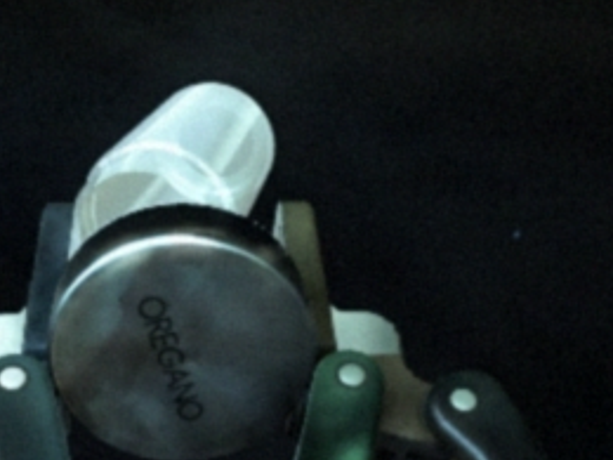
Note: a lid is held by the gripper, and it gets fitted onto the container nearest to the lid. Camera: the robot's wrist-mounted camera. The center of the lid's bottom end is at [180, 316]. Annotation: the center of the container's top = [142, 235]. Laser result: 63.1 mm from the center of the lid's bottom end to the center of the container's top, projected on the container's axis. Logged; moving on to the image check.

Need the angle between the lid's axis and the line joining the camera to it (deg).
31°
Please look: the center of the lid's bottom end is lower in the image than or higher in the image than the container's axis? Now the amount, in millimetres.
higher, 13.5 mm
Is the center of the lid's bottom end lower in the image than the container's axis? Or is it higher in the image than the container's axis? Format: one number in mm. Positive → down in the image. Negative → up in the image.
-13.5
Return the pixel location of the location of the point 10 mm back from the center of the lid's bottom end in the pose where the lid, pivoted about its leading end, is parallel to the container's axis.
[165, 345]
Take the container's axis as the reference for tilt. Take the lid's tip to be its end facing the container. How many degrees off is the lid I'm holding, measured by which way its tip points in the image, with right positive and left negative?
-15°
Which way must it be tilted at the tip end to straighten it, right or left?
right
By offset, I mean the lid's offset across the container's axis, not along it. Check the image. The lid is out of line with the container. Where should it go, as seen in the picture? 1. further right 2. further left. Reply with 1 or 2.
2
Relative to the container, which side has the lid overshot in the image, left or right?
Right
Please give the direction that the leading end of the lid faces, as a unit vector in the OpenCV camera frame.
[0.00, -0.37, 0.93]
